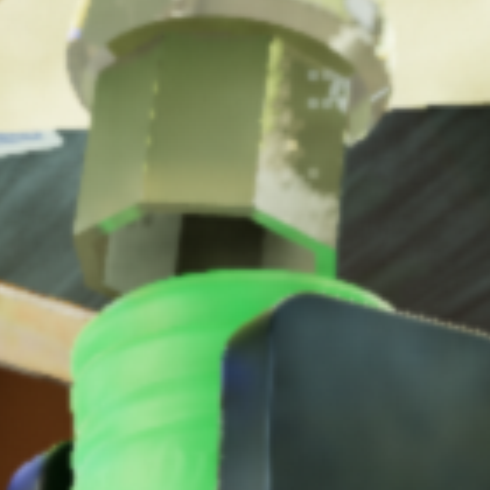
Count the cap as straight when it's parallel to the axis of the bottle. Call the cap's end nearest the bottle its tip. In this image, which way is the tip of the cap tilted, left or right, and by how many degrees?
Left, 6 degrees
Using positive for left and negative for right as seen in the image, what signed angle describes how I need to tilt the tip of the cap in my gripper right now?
-6°
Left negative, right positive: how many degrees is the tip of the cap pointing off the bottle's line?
-6°
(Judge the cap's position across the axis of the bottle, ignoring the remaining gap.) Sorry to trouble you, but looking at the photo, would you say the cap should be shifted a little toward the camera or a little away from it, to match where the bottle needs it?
toward
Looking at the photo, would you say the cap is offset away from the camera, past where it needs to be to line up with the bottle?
Yes
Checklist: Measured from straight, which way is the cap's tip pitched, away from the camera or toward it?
The tip is pitched 3° toward the camera.
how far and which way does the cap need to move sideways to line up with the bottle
3.4 mm left
